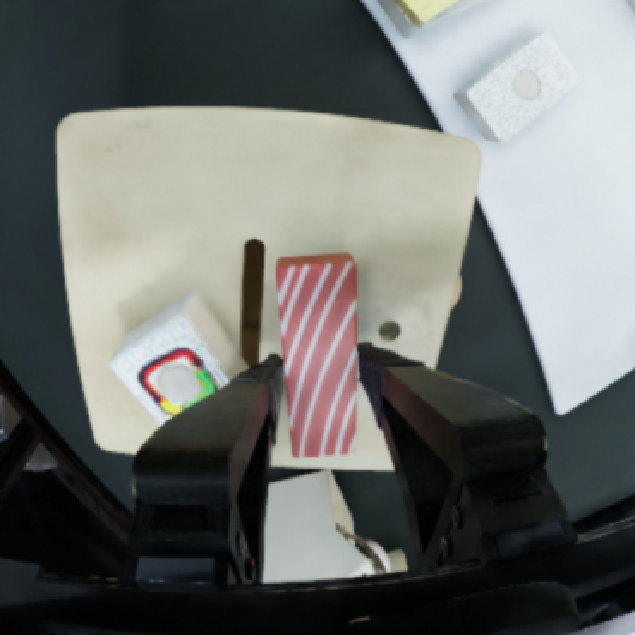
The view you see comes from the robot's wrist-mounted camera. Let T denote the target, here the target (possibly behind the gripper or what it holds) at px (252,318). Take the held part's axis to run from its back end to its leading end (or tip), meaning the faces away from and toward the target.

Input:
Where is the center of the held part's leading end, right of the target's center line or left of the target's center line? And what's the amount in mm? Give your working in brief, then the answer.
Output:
Leading end at (318, 356), target at (252, 318)
Gap along the axis ≈ 11.3 mm
Pushed straight on, it lands at (317, 341)
Its miss has a component of 65.0 px right
Scale that way ≈ 2.68 px/mm
Offset = 65.0 / 2.68 = 24.3 mm
Answer: 24.3 mm right
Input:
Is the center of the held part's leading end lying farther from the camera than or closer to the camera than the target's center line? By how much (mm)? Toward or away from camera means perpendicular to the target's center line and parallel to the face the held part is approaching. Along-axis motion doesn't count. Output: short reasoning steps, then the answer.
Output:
Leading end at (318, 356), target at (252, 318)
Gap along the axis ≈ 11.3 mm
Pushed straight on, it lands at (317, 341)
Its miss has a component of 21.8 px farther from the camera
Scale that way ≈ 2.41 px/mm
Offset = 21.8 / 2.41 = 9.0 mm
Answer: 9.0 mm farther
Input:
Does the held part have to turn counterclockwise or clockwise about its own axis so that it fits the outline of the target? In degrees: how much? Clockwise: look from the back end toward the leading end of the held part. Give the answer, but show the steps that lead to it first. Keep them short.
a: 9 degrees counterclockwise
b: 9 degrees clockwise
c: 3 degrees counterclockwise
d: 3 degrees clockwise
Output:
Across its leading end, its midline runs from (284, 358) to (352, 354)
Matched to the target, that would run from (284, 354) to (352, 358)
So it's rolled about 9° counterclockwise
Answer: b
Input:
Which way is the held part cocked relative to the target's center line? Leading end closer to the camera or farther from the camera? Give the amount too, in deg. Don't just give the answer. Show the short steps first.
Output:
Leading end at (318, 356)
10 mm back along its center line: (320, 370)
If it were straight, that would be at (320, 371)
The difference has a component of 0.6 px closer to the camera
At about 2.55 px/mm, that's 0.6 / 2.55 = 0.2 mm
Its back end leans asin(0.2 / 10) = 1° that way, so its leading end points farther from the camera
Answer: 1 degree farther
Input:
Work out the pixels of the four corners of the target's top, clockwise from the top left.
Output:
(54, 114), (488, 142), (404, 472), (96, 451)
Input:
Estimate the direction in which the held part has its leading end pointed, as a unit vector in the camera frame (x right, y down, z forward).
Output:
[-0.03, -0.48, 0.87]
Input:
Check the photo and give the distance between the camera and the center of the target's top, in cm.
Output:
15.9 cm
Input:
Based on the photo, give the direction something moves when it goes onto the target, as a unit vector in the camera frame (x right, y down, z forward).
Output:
[-0.02, -0.51, 0.86]
